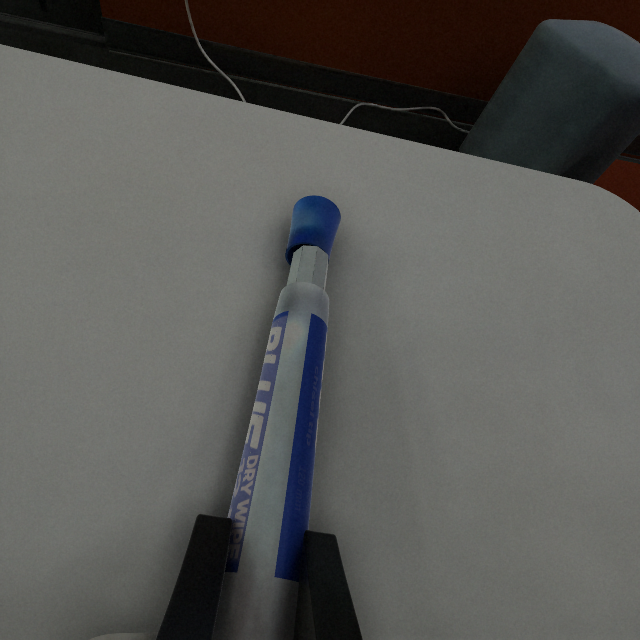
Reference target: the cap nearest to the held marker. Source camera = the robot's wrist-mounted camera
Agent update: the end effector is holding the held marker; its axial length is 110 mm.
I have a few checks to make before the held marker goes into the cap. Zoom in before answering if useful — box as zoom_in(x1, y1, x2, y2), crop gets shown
zoom_in(220, 210, 390, 380)
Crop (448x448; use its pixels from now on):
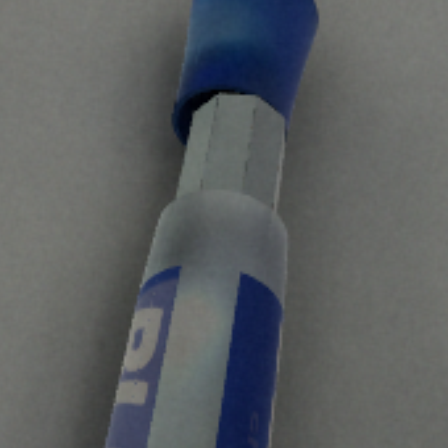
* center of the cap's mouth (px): [229, 128]
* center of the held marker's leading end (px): [239, 129]
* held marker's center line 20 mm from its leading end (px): [221, 241]
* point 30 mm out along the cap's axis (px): [187, 311]
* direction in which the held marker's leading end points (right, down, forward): [0.10, -0.78, 0.62]
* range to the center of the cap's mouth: 14.1 cm
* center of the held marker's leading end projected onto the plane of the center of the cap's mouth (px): [241, 123]
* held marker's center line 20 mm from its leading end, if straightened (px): [213, 247]
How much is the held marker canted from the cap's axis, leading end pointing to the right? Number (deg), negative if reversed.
-2.1
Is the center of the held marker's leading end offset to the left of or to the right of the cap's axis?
right
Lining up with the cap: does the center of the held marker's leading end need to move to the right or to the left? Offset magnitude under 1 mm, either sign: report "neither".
left
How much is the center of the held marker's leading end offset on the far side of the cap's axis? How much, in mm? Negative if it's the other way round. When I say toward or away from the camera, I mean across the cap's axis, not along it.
-1.5
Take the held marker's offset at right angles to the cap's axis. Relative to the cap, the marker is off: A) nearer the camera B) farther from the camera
A
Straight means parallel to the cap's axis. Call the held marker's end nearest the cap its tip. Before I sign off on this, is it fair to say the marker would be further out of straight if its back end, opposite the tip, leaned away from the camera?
No
